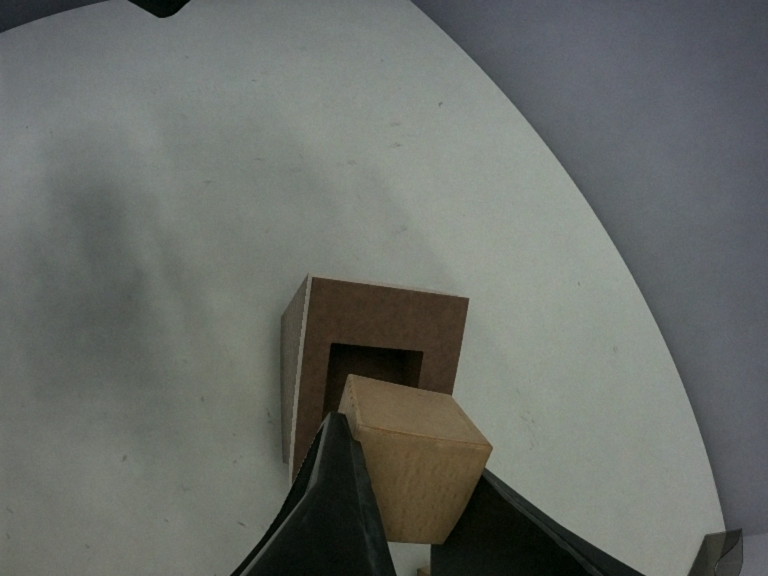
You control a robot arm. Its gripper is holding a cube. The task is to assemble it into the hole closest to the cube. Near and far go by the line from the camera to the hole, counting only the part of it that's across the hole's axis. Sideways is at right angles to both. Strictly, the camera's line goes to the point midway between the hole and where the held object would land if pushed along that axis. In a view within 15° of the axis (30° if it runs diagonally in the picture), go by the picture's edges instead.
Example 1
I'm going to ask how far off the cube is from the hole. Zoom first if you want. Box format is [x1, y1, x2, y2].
[230, 270, 500, 540]
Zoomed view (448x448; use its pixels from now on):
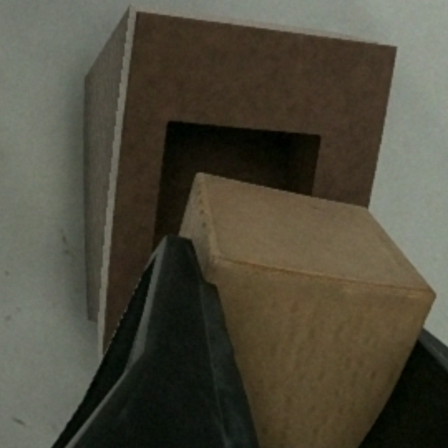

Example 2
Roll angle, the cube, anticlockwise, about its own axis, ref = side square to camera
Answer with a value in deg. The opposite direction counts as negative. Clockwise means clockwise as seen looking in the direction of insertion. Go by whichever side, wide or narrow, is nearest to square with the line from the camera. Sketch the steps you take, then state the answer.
Across its leading end, its midline runs from (173, 250) to (340, 280)
Square to the camera, that would run from (175, 292) to (343, 240)
So it's rolled about 32° clockwise
Answer: -32

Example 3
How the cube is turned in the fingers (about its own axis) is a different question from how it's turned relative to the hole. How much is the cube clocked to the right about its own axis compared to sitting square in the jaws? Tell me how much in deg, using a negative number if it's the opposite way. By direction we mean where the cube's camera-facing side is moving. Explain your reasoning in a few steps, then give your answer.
Across its leading end, its midline runs from (173, 250) to (340, 280)
Square in the fingers, that would run from (177, 240) to (336, 290)
So it's rolled about 8° to the left
Answer: -8

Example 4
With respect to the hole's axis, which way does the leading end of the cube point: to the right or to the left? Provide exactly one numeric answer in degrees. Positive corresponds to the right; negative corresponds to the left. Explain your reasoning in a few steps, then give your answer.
Leading end at (259, 267)
30 mm back along its center line: (295, 374)
If it were straight, that would be at (315, 365)
The difference has a component of 22.3 px to the left
At about 7.72 px/mm, that's 22.3 / 7.72 = 2.9 mm
Its rear end leans asin(2.9 / 30) = 6° that way, so its leading end points to the right
Answer: 6

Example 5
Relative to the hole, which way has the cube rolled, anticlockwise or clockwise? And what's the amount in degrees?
Clockwise, 7°

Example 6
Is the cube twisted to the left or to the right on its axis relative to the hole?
Right

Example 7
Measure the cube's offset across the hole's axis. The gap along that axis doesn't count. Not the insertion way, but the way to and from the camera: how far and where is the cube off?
2.9 mm too far from the camera

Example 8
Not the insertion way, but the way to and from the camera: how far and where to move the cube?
2.9 mm closer to the camera
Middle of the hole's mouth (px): (235, 202)
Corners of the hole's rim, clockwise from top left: (167, 120), (321, 134), (297, 272), (150, 267)
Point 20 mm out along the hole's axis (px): (259, 241)
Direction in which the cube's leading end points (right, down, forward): [-0.15, -0.12, 0.98]
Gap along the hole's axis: 22.9 mm
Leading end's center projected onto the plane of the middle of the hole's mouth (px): (233, 218)
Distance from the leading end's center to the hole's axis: 3.7 mm
